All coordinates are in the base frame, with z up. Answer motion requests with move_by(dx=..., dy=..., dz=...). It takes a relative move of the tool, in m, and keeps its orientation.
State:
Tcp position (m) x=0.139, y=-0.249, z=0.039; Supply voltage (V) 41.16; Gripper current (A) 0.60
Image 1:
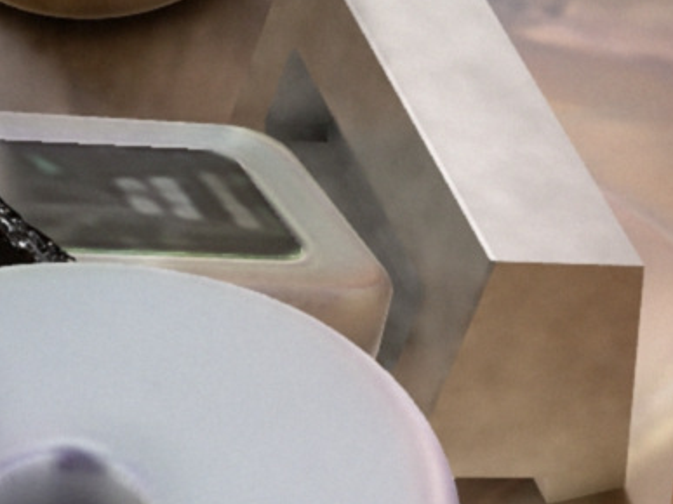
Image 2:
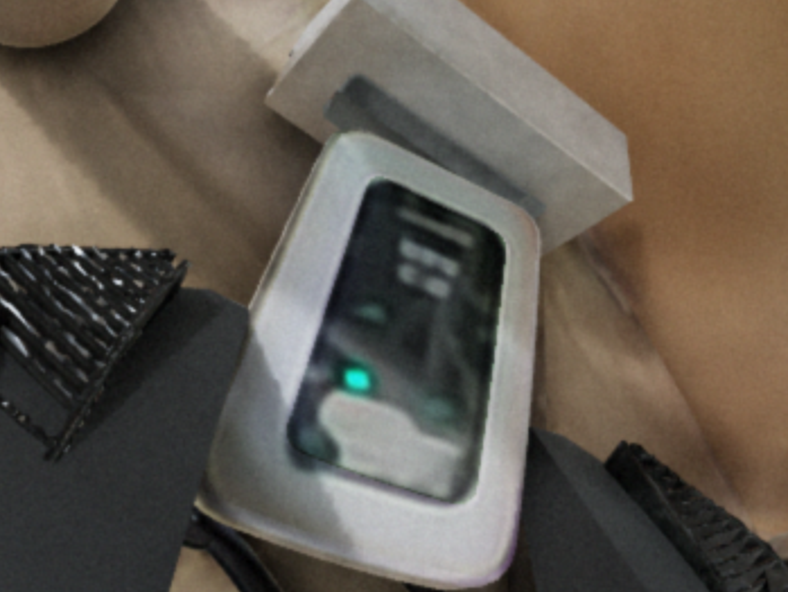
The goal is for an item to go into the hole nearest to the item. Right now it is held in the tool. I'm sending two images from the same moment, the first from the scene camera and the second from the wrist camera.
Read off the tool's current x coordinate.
0.139 m
